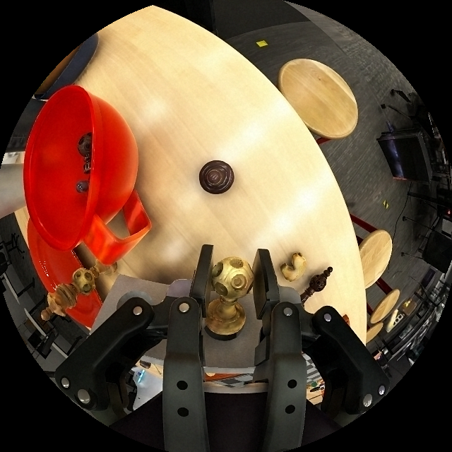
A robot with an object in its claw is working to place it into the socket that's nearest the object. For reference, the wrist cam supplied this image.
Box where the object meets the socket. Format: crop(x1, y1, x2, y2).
crop(150, 250, 270, 370)
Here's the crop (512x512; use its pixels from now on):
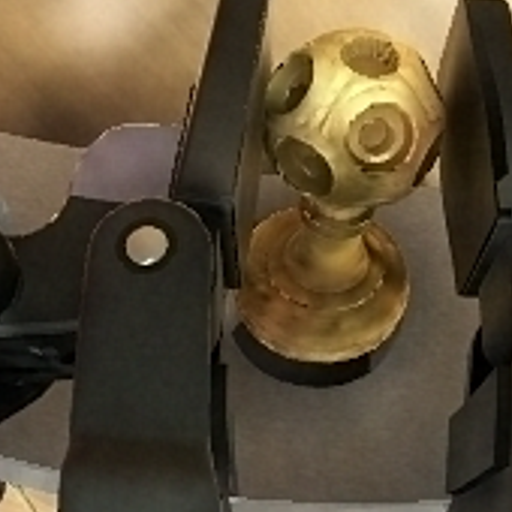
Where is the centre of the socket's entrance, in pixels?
(315, 304)
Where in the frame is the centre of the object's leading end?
(318, 293)
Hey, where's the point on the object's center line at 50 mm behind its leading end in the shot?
(361, 97)
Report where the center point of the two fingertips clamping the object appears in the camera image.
(359, 35)
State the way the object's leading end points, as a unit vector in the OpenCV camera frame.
[-0.12, 0.91, 0.41]
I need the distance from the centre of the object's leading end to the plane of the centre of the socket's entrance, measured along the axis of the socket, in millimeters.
5 mm
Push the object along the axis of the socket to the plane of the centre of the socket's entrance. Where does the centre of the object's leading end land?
(315, 303)
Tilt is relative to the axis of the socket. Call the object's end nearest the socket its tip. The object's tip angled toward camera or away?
toward
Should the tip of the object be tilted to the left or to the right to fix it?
The tip should be tilted to the left.
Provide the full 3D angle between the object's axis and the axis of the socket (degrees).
8°
